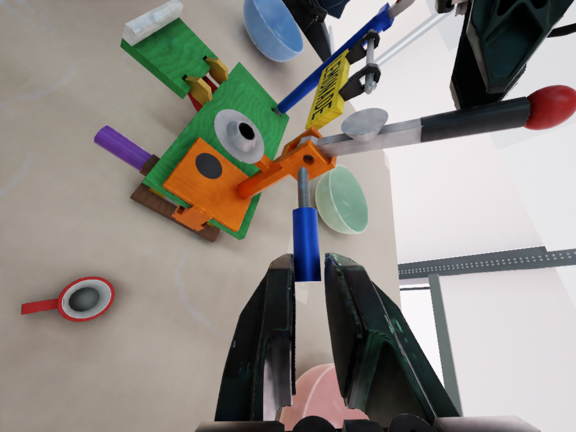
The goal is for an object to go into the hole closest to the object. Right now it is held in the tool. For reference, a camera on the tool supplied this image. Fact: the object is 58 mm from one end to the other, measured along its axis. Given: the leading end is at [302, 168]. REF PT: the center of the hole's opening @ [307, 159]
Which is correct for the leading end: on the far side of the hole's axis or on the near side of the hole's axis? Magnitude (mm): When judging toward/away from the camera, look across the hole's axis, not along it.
Near side, 8.1 mm
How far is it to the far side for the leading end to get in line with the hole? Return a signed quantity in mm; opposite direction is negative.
8.1
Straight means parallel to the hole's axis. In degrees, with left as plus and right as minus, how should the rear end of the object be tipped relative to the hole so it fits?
+15°
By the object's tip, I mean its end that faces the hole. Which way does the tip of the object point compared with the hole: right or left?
Left
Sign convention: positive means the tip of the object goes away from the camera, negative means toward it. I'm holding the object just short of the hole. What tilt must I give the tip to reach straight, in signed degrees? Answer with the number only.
15
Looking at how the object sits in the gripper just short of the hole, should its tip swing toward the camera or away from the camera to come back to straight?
Its tip should swing 15° away from the camera.
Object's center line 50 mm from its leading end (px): [306, 263]
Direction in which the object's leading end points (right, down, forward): [-0.02, -0.95, 0.31]
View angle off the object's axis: 60°
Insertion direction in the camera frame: [0.22, -0.81, 0.55]
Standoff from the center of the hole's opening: 16.5 mm
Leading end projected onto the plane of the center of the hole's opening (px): [308, 148]
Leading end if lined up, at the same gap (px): [302, 179]
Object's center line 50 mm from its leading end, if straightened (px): [280, 251]
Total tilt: 21°
